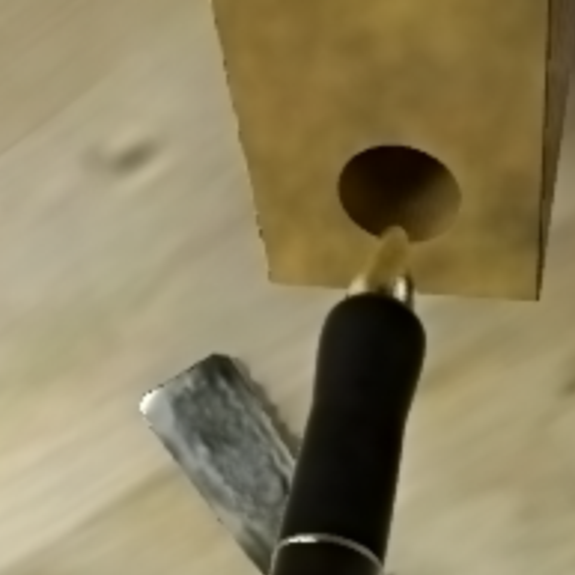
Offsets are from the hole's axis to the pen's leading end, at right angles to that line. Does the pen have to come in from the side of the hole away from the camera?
No
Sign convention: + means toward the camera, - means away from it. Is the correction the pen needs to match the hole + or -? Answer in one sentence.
The correction is -.
